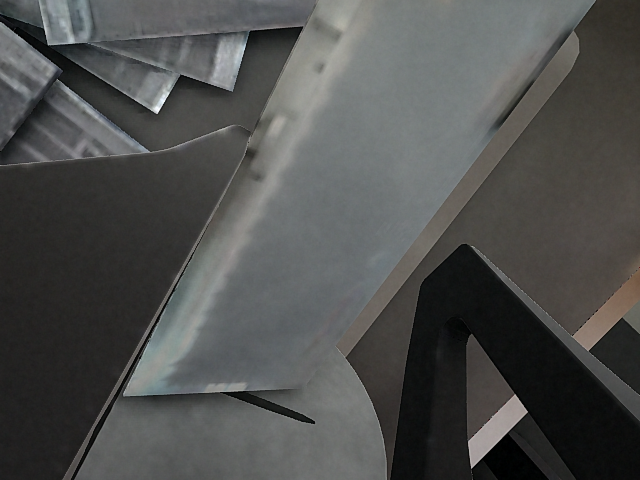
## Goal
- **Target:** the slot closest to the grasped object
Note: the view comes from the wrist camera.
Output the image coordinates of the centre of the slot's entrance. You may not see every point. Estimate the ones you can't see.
(231, 391)

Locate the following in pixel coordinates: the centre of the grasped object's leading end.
(224, 390)

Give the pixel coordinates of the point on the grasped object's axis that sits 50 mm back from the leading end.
(322, 236)

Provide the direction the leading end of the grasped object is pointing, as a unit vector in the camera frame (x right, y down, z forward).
[-0.48, 0.75, 0.45]

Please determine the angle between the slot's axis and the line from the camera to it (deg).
44 deg

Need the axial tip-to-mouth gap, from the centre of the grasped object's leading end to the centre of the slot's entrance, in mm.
3.1 mm

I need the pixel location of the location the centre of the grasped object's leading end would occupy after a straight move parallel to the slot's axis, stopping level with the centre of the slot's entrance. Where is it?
(218, 398)

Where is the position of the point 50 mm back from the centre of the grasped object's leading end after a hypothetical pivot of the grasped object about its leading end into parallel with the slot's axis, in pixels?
(324, 236)

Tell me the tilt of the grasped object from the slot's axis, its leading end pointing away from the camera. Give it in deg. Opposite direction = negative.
0

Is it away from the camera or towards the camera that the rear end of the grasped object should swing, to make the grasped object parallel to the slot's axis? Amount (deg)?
0 deg

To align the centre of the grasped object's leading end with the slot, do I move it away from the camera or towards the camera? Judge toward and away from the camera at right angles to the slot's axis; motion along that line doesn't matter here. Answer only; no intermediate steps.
Away

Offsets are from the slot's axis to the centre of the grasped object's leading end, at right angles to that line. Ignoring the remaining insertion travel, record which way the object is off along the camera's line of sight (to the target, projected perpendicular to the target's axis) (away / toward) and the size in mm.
Toward, 4.1 mm

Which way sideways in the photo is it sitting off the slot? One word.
left

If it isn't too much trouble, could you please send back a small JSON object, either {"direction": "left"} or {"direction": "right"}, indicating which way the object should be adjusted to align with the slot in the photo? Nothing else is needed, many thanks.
{"direction": "right"}
